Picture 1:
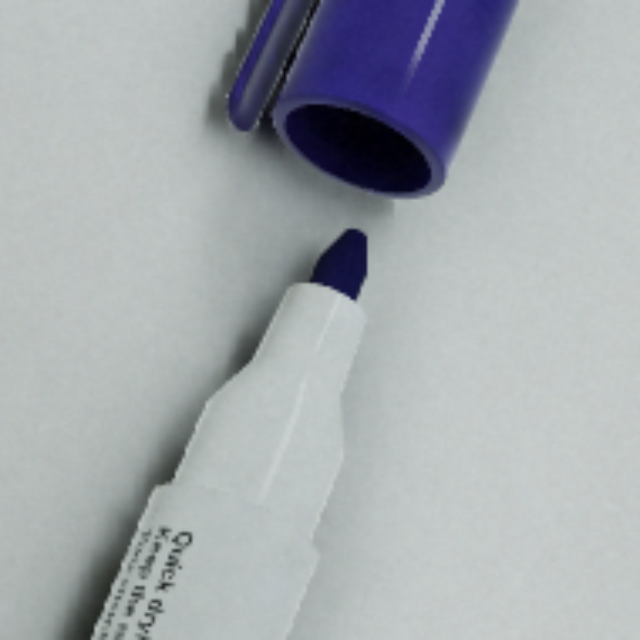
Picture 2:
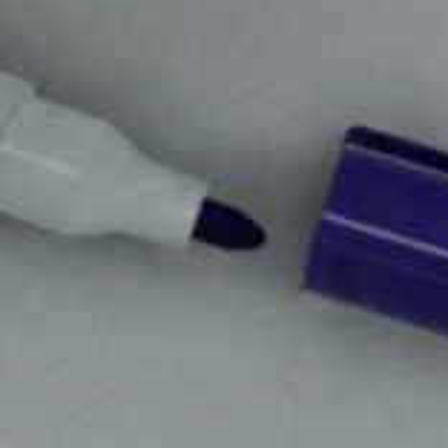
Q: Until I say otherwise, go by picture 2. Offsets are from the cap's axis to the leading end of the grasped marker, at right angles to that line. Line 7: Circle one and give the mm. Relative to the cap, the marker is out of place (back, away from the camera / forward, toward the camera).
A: Back, away from the camera, 2.2 mm
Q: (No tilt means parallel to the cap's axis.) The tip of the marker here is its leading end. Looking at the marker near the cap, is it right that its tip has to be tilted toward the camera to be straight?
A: Yes
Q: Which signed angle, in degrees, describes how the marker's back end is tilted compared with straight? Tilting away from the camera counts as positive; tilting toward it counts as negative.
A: -5°
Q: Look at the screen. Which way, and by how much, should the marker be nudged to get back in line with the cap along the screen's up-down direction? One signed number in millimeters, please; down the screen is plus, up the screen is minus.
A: -4.1 mm
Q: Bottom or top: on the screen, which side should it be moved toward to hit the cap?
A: top
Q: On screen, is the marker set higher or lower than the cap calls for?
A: lower
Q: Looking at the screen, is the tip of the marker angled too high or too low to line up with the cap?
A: Too low
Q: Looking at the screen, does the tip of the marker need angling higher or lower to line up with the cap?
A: Higher
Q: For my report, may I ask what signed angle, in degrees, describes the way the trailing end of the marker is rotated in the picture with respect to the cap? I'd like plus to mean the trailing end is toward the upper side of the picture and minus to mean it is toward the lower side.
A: +2°
